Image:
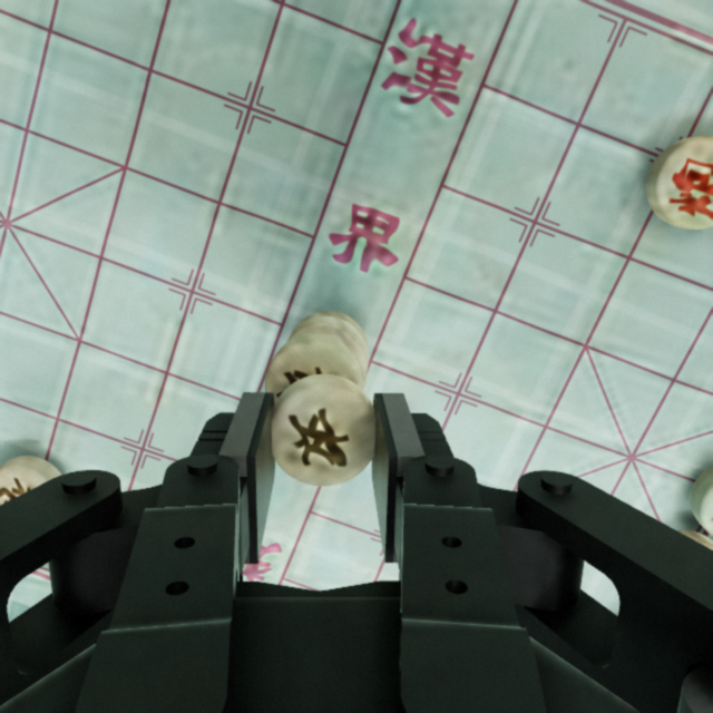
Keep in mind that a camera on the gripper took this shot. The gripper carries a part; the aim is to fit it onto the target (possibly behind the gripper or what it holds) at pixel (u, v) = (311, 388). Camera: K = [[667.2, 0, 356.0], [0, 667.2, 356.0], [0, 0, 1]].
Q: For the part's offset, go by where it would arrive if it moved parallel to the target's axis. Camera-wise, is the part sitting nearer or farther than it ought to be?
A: farther
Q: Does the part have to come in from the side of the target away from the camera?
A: Yes
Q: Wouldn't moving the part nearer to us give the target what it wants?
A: Yes
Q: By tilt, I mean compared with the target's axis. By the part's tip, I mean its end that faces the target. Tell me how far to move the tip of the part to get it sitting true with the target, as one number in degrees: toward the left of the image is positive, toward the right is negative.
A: -5.4°
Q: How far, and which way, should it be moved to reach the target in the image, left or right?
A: 5.2 mm left
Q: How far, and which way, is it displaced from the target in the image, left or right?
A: 5.2 mm right
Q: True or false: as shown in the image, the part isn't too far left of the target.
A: True
